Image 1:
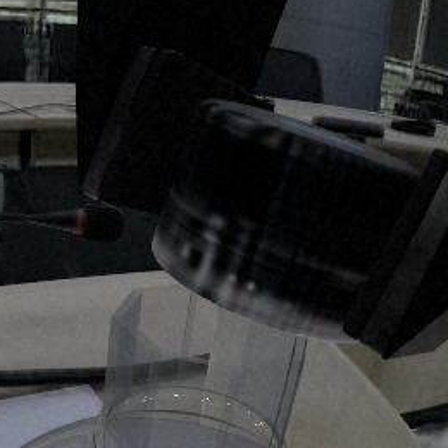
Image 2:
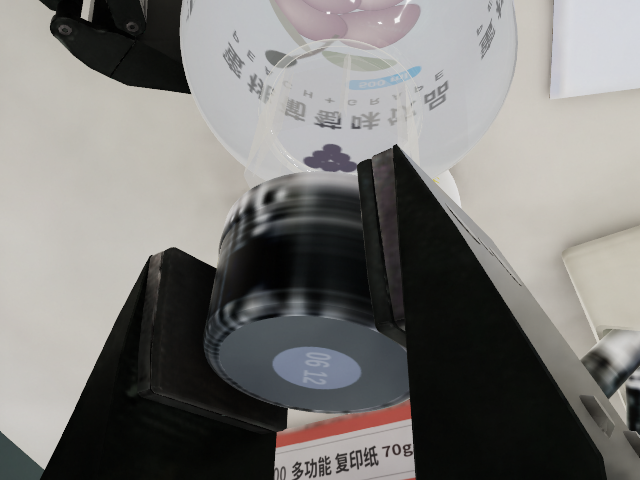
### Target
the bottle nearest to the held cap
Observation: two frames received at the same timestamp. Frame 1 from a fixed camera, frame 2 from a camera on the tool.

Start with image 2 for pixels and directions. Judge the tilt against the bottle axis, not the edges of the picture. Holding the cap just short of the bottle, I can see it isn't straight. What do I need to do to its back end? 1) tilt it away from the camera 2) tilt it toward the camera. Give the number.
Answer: 2
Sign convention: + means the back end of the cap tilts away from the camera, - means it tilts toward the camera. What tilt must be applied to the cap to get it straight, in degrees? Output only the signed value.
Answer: -8
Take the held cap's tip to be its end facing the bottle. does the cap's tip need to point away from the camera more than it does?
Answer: yes
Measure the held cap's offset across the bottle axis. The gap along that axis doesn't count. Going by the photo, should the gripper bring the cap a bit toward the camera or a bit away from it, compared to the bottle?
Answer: A bit toward the camera, 6.9 mm.
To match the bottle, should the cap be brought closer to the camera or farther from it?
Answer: Closer
